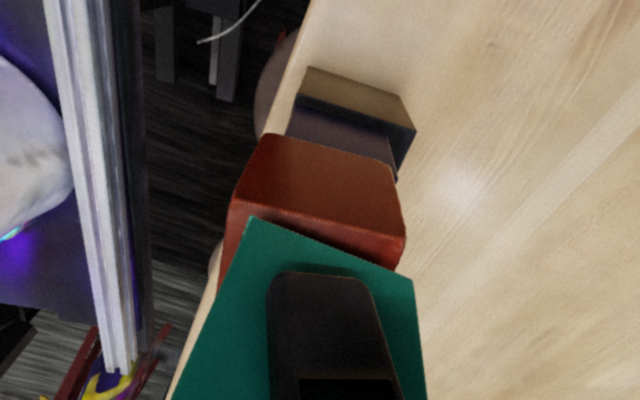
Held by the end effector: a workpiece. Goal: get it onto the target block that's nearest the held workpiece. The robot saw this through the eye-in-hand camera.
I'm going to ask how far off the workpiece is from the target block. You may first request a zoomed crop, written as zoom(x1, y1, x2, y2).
zoom(150, 40, 490, 380)
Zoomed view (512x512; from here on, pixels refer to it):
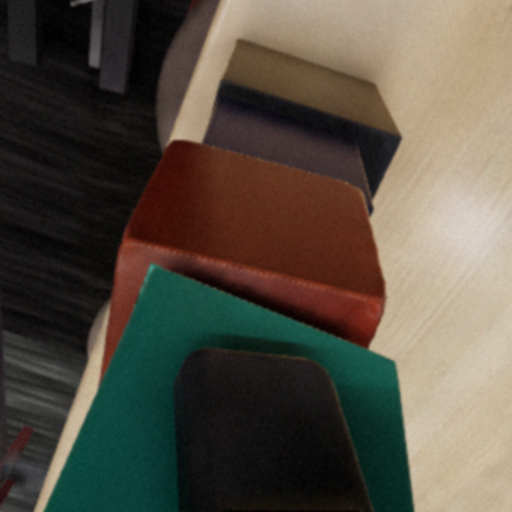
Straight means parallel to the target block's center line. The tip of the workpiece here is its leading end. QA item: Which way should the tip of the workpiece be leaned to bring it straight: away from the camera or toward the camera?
The tip should be leaned 4° away from the camera.
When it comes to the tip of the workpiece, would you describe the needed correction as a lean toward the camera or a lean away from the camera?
Away
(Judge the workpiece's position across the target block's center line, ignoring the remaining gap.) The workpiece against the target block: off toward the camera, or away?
toward the camera
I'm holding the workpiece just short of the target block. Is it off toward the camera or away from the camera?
It's off toward the camera.
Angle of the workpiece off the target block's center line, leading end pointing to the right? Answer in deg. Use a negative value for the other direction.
+4
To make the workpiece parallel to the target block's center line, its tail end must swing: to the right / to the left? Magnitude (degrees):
right, 4°
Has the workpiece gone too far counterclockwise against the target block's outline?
No
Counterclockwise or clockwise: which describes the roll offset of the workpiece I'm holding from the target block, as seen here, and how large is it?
Clockwise, 8°.
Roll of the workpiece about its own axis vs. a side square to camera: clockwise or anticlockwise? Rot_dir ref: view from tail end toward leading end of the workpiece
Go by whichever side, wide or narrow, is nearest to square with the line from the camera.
clockwise
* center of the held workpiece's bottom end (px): [228, 388]
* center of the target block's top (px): [227, 367]
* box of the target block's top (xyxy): [91, 236, 394, 465]
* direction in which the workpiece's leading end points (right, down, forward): [0.13, -0.58, 0.81]
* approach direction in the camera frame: [0.05, -0.54, 0.84]
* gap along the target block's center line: 7.6 mm
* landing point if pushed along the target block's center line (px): [232, 358]
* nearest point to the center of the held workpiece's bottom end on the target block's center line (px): [223, 396]
